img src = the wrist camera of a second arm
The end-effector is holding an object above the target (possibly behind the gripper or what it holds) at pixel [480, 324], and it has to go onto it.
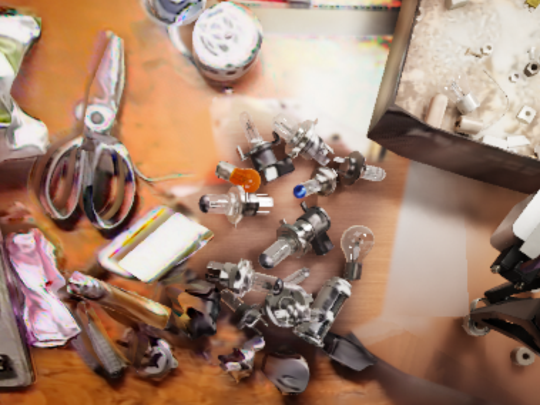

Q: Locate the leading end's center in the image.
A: (478, 308)
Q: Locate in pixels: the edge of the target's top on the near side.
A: (468, 324)
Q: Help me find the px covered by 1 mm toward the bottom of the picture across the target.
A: 1.1
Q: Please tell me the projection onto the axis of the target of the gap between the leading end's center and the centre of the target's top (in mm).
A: 3 mm
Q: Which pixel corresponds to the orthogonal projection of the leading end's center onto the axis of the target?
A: (482, 324)
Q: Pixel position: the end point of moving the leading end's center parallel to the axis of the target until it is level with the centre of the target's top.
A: (476, 308)
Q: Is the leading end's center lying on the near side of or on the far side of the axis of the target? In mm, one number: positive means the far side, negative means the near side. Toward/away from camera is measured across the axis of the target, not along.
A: -2
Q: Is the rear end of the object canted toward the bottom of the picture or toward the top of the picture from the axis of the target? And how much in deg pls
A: up, 4.4°
